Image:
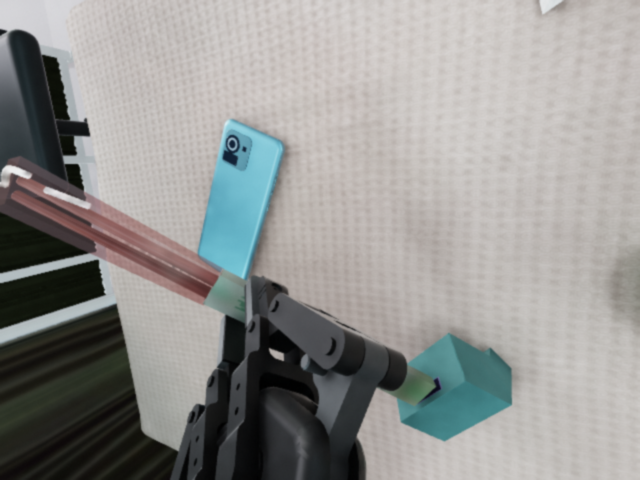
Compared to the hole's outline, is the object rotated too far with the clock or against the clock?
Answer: against
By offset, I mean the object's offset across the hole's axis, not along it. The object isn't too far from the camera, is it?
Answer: No, it isn't.
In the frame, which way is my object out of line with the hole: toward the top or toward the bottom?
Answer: bottom
